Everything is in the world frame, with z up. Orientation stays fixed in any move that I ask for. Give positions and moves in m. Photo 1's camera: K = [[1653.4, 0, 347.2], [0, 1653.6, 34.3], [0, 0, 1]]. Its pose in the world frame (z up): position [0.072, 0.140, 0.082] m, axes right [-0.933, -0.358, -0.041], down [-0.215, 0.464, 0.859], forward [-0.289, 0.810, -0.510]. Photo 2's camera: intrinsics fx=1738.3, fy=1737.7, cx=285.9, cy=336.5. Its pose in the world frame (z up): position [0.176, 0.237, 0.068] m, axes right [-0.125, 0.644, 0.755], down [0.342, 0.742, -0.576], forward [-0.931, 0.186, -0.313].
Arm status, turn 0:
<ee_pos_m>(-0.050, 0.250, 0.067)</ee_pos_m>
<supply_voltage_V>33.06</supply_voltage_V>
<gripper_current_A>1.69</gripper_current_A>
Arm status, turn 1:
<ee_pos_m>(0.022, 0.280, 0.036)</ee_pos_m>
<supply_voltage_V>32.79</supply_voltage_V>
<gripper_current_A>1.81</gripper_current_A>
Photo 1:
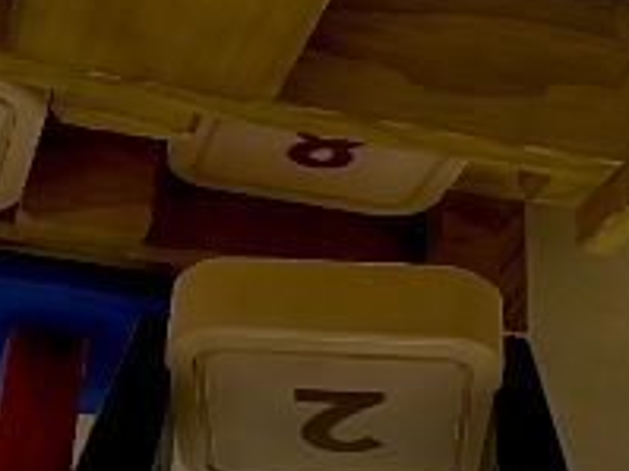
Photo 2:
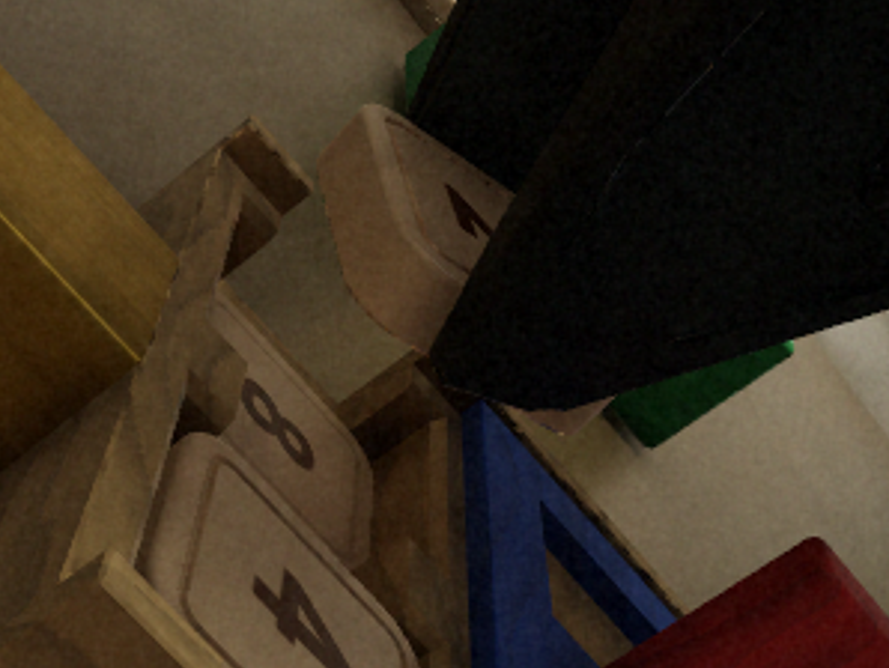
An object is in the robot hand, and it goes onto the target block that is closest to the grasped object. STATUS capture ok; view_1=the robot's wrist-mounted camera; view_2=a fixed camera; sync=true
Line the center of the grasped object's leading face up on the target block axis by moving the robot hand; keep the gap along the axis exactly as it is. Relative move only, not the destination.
(0.002, 0.000, 0.000)
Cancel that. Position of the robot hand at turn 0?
(-0.050, 0.250, 0.067)
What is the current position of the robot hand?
(0.022, 0.280, 0.036)
